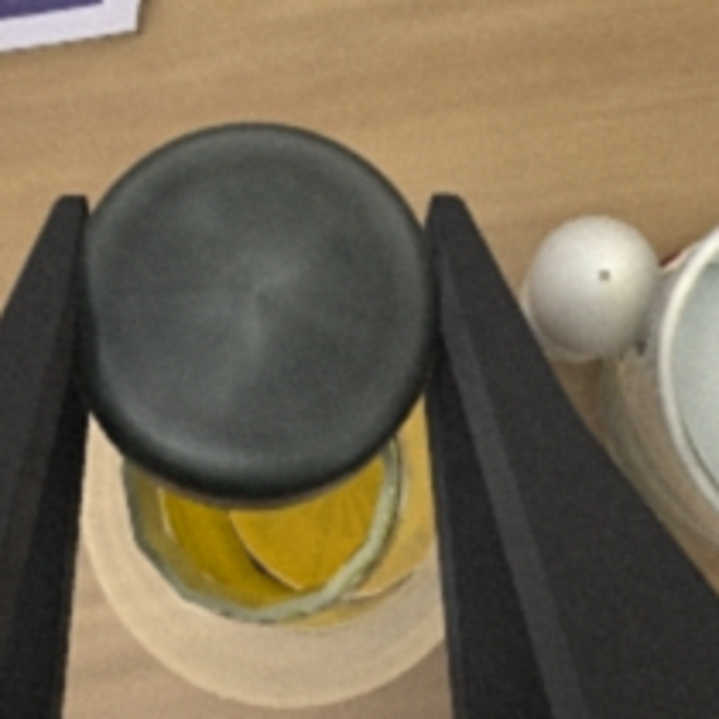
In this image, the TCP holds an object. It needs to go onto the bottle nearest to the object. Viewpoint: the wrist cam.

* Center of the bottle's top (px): (256, 469)
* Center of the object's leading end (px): (252, 326)
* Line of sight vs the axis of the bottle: 7°
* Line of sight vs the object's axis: 12°
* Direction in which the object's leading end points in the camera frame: [-0.05, 0.41, 0.91]

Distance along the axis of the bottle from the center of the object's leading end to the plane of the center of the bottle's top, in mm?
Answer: Hard to tell when looking along the axis: probably 7 to 24 mm. A side view would settle it.
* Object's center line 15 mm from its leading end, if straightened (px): (235, 311)
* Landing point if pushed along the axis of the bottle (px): (268, 341)

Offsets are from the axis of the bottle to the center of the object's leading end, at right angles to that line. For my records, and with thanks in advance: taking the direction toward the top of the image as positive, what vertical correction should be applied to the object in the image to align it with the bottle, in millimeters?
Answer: -16.3 mm

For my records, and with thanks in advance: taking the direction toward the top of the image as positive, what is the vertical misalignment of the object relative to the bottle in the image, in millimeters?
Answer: +16.3 mm

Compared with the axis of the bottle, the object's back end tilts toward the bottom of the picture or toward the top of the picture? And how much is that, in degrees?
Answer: Up, 5°

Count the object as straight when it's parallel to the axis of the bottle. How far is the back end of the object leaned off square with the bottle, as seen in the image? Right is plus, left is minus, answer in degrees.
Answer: 7°

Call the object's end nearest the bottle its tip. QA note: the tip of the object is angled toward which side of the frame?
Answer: Left
